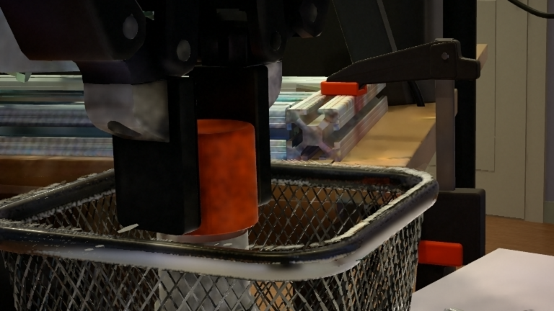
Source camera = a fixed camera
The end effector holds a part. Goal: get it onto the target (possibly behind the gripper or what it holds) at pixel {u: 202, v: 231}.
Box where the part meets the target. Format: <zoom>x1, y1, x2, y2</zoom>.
<zoom>150, 80, 340, 270</zoom>
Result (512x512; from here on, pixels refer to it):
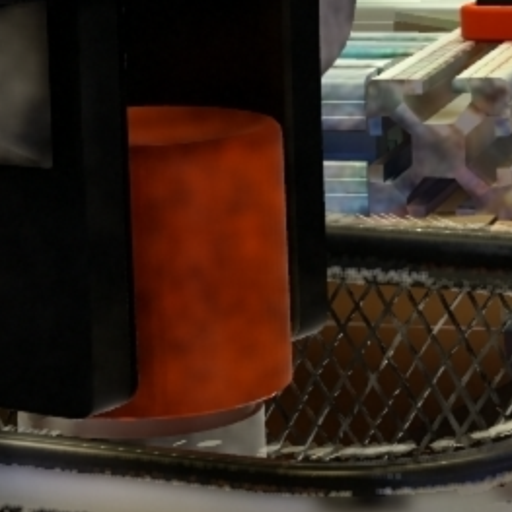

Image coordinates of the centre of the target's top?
(141, 407)

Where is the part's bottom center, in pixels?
(149, 383)

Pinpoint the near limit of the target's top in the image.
(142, 438)

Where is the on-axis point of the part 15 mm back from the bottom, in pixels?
(143, 230)

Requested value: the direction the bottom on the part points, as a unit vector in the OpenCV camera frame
[0.03, 0.98, 0.18]

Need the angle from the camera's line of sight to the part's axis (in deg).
75.9

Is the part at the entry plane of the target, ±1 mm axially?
No

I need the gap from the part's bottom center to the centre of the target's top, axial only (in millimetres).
3.1

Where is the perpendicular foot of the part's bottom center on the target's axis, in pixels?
(139, 376)

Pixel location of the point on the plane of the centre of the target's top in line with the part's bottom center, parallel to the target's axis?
(150, 414)

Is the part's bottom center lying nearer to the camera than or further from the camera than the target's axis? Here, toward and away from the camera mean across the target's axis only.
Nearer
